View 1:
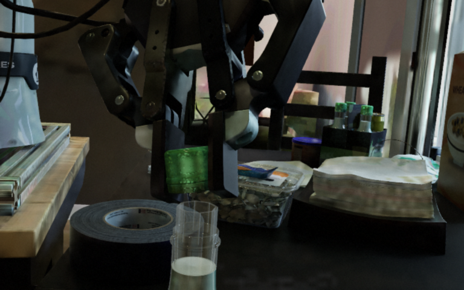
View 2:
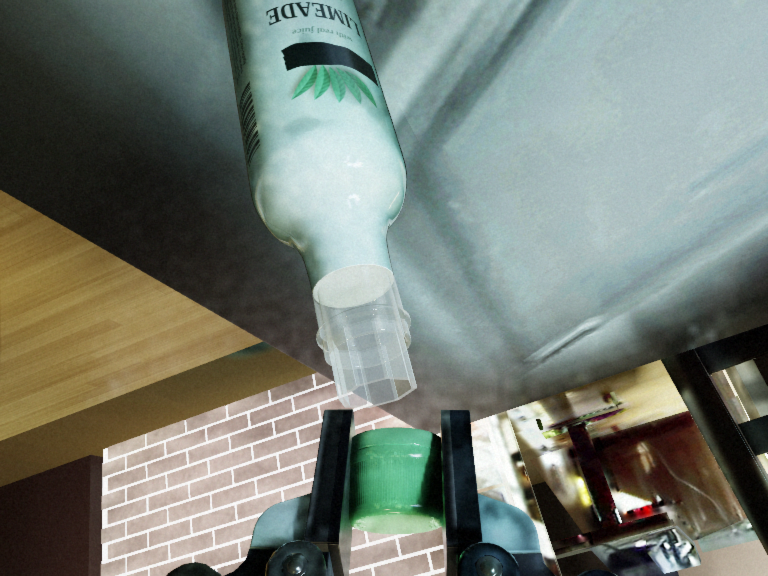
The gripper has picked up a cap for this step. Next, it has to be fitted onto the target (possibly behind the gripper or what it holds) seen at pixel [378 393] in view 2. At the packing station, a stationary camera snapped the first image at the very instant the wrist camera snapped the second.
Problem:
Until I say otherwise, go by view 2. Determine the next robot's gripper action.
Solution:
Swing the cap's back end 12.6 degrees to the right and 5.3 degrees away from the viewer, pivoting on its leading end. Move the cap 1.4 mm to the left and 9.2 mm toward the viewer. Then slide it straight on.
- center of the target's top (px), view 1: x=197, y=206
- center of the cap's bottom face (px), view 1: x=194, y=189
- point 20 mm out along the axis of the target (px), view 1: x=199, y=167
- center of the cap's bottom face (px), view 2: x=396, y=444
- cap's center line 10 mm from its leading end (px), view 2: x=396, y=483
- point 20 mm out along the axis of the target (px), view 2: x=396, y=471
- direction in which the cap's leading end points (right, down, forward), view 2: [0.00, -0.83, 0.55]
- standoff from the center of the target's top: 11.3 mm
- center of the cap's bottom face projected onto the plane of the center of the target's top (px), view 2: x=386, y=402
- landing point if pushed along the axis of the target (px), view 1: x=193, y=212
